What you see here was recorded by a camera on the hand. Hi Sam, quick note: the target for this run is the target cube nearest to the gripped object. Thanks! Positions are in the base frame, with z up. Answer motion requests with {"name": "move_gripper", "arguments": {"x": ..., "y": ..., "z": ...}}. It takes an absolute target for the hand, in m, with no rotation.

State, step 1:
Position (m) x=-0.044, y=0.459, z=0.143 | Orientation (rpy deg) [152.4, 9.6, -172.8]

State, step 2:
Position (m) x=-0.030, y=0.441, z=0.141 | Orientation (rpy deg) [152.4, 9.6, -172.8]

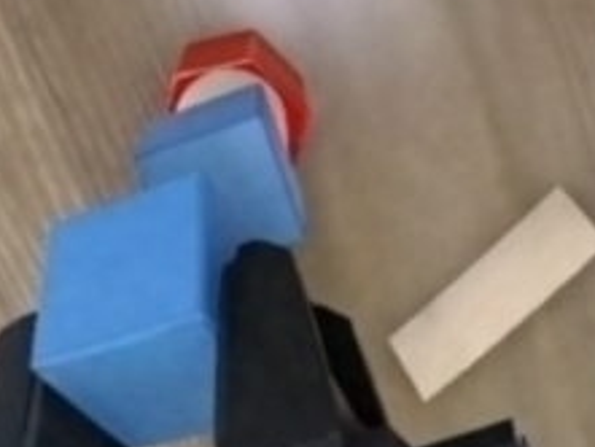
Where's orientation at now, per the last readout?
[152.4, 9.6, -172.8]

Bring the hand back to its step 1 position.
{"name": "move_gripper", "arguments": {"x": -0.044, "y": 0.459, "z": 0.143}}

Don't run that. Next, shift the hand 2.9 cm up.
{"name": "move_gripper", "arguments": {"x": -0.030, "y": 0.441, "z": 0.170}}
